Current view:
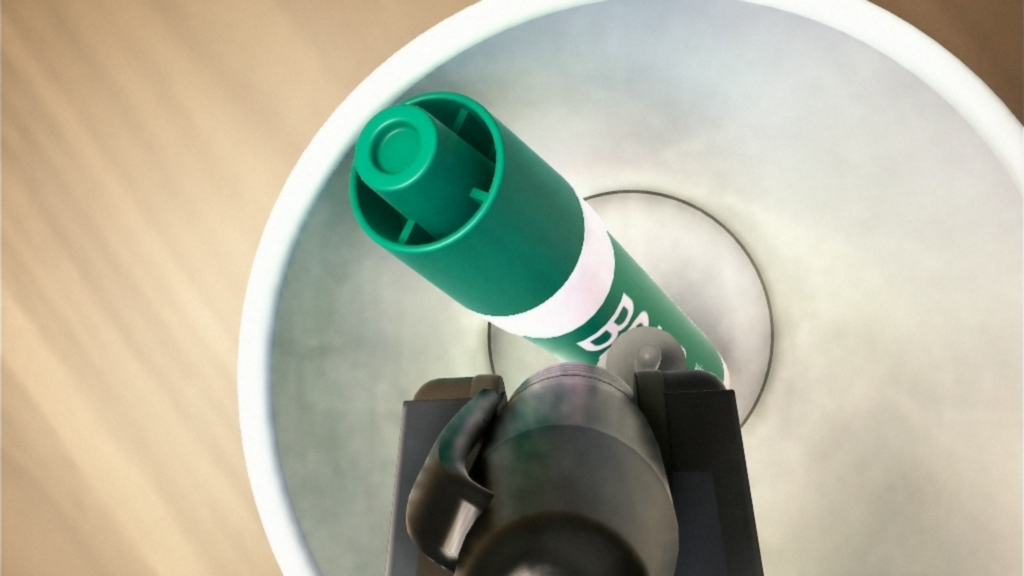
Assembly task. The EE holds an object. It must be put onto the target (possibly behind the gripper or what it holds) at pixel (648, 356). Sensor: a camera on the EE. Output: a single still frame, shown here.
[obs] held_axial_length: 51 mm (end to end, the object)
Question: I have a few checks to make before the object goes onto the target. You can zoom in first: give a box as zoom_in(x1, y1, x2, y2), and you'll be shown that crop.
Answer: zoom_in(390, 230, 670, 510)
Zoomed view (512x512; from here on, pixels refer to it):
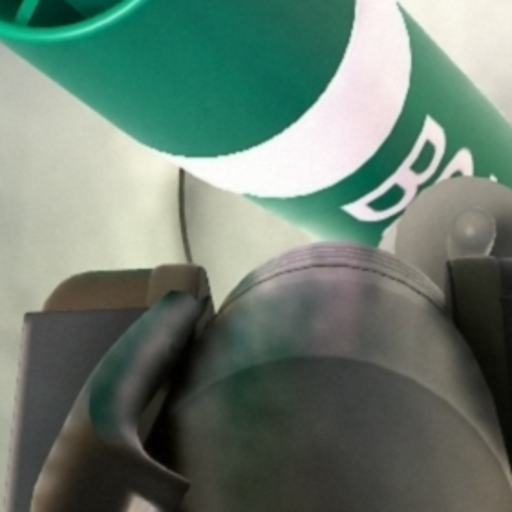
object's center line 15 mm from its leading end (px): (330,426)
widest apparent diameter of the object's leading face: 271 px
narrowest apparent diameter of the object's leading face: 265 px
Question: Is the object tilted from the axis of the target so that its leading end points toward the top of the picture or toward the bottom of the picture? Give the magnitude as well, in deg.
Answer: 2 deg down
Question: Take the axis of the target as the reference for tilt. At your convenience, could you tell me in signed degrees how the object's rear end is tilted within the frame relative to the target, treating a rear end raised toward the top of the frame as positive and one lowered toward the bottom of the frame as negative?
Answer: +2°
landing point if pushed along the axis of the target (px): (347,311)
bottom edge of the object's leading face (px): (336,510)
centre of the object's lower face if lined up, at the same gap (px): (495,274)
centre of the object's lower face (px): (336,375)
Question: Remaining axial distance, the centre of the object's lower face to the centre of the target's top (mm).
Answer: Can't tell exactly when looking along the axis: probably 19 to 31 mm. A look from the side would settle it.
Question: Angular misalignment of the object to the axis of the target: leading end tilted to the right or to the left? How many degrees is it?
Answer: 1 deg left
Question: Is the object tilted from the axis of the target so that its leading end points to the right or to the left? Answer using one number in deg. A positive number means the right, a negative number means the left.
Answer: -1
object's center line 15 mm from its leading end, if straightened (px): (325,439)
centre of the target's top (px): (473,230)
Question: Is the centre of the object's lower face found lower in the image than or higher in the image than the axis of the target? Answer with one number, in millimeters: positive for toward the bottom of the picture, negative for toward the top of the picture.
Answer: 5
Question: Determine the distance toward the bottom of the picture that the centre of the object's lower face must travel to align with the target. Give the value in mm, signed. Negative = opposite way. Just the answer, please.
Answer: -5
